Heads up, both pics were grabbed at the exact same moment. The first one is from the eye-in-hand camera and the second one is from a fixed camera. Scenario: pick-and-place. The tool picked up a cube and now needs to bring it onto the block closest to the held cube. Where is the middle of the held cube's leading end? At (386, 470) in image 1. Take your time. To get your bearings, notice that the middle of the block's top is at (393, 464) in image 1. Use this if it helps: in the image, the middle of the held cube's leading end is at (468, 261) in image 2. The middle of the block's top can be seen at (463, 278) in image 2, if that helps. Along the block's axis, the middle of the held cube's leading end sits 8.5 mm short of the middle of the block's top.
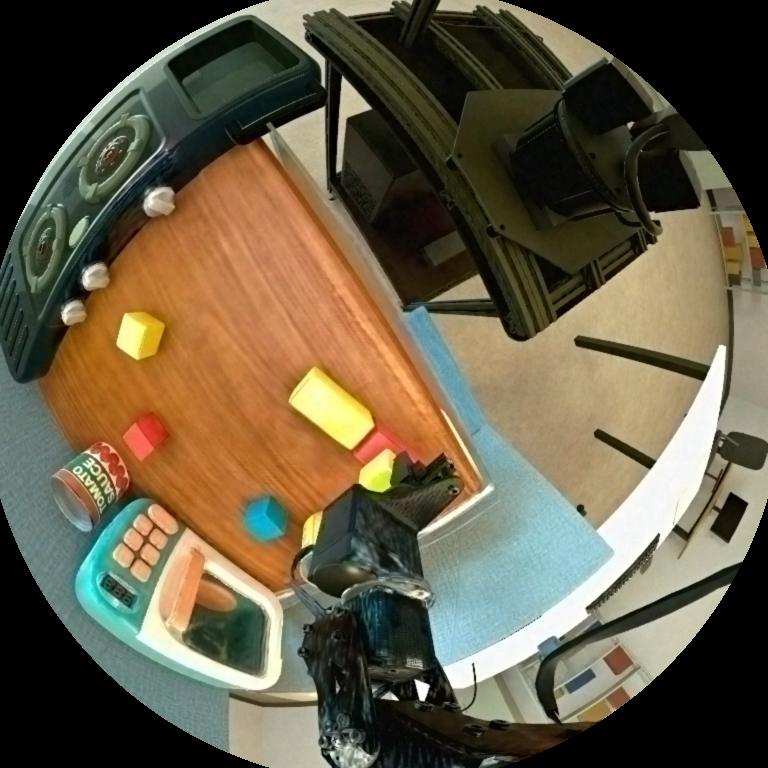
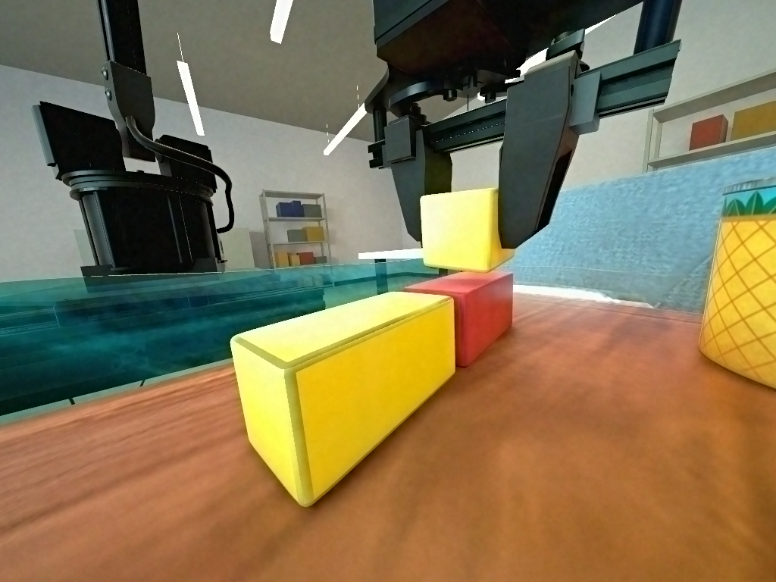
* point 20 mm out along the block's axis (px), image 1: (399, 478)
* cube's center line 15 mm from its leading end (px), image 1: (386, 481)
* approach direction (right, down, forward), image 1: [-0.17, -0.26, 0.95]
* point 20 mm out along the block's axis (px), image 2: (462, 236)
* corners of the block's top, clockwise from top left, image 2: (399, 288), (462, 271), (514, 271), (465, 292)
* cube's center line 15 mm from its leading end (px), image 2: (469, 227)
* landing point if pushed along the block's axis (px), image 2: (469, 281)
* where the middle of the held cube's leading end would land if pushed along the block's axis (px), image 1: (384, 465)
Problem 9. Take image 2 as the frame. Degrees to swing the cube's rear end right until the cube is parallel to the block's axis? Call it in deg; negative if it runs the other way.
-1
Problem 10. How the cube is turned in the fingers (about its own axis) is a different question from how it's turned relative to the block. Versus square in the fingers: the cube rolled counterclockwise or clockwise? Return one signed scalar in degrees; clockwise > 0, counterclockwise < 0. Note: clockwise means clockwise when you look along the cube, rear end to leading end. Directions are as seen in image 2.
1
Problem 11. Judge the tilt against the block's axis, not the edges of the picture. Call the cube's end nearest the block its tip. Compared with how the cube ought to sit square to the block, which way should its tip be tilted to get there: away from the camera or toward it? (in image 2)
Toward it
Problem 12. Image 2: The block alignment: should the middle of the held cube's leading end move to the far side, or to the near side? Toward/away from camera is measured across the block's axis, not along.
far side
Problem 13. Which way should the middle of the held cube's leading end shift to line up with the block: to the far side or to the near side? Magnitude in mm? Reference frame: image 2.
far side, 7.1 mm
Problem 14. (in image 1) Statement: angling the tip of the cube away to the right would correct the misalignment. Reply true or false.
false
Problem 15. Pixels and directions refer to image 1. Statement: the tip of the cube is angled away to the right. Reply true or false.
true
